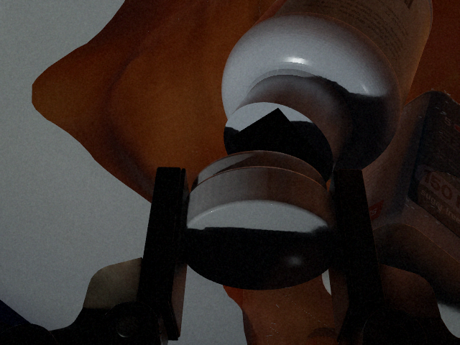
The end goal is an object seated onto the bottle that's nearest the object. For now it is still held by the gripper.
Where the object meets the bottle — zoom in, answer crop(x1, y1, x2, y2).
crop(190, 50, 420, 280)
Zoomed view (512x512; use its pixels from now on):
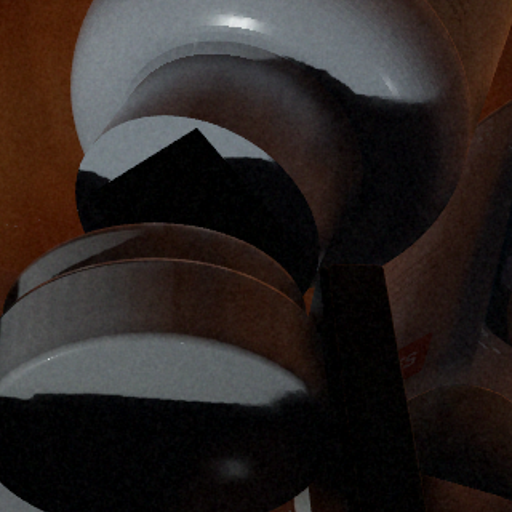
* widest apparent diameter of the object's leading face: 304 px
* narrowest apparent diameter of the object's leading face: 190 px
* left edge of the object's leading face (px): [7, 294]
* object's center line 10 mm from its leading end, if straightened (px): [119, 386]
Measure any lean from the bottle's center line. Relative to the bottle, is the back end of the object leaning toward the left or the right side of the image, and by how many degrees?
Toward the right side, 23 degrees
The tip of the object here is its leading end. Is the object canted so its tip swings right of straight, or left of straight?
Left
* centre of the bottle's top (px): [192, 227]
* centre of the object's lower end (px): [153, 328]
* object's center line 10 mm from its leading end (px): [153, 397]
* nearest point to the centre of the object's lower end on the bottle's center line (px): [155, 289]
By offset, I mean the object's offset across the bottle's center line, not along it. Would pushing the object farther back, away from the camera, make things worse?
Yes
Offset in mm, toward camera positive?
-6.2 mm
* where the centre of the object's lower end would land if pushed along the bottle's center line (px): [189, 266]
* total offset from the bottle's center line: 6.6 mm
